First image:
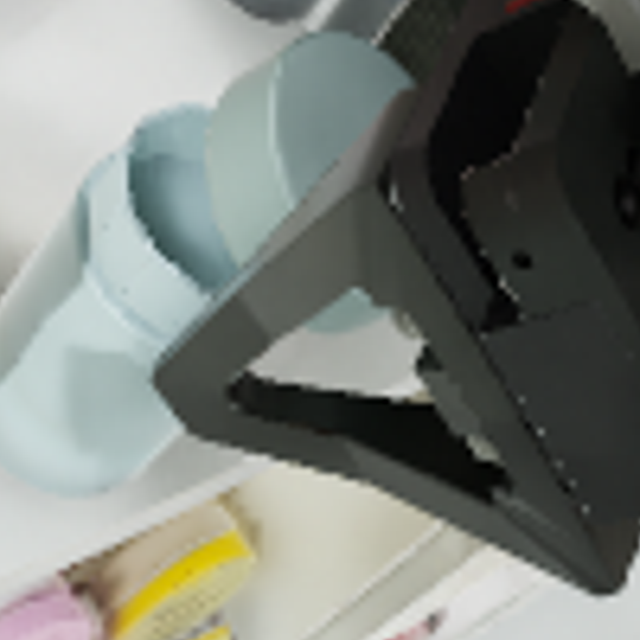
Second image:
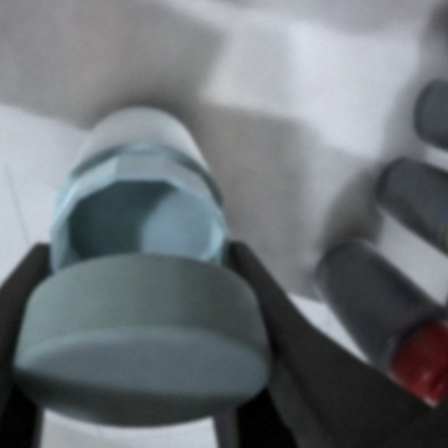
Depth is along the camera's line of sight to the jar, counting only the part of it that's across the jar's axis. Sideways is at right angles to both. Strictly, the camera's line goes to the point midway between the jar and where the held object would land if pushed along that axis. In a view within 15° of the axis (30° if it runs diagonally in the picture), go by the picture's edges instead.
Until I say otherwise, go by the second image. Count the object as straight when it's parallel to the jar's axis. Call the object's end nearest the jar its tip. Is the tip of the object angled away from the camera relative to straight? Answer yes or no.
no
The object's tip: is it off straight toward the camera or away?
Toward, by 18°.
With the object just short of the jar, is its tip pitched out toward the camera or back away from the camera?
Out toward the camera
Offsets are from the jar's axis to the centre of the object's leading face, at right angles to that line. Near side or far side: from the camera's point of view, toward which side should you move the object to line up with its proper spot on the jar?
Near side
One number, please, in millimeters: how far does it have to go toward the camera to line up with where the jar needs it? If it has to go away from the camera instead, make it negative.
+9.8 mm
